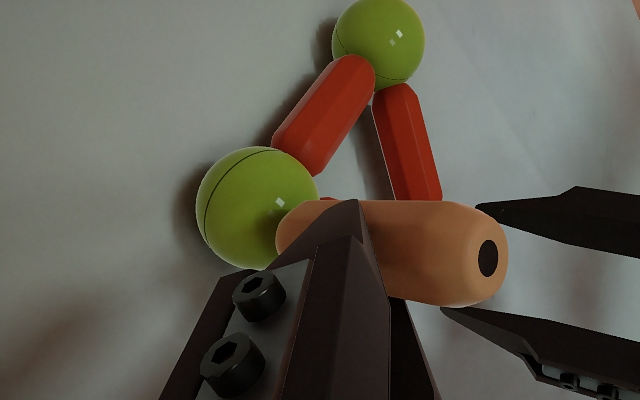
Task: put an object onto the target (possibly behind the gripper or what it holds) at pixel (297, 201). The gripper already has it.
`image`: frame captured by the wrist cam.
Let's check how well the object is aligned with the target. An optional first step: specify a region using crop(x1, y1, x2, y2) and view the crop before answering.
crop(150, 50, 500, 400)
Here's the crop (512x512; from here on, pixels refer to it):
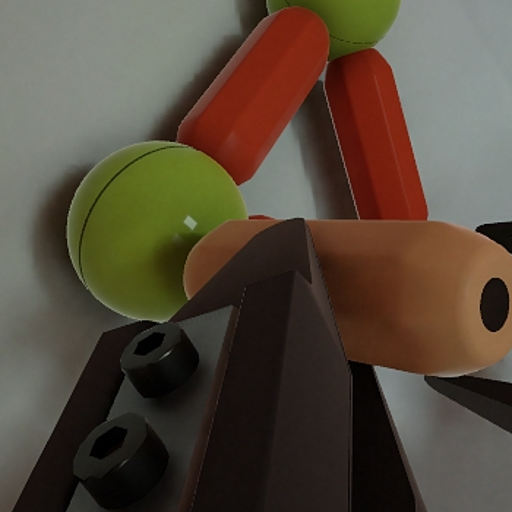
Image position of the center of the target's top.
(215, 221)
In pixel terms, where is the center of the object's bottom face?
(213, 275)
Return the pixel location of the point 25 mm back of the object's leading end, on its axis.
(324, 286)
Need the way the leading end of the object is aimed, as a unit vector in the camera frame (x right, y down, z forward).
[-0.65, 0.00, 0.76]
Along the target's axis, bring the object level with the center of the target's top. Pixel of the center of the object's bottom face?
(198, 276)
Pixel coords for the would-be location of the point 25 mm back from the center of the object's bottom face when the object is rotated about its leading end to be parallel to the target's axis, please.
(327, 266)
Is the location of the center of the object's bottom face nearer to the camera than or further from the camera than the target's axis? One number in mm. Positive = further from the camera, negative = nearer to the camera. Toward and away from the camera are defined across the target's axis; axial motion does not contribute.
-5
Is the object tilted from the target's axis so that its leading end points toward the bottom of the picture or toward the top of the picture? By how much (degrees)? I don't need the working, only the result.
6° up
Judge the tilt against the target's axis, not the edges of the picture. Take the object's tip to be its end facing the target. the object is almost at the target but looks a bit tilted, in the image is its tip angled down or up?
its tip is angled up.
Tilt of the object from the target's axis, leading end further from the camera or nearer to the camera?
Further
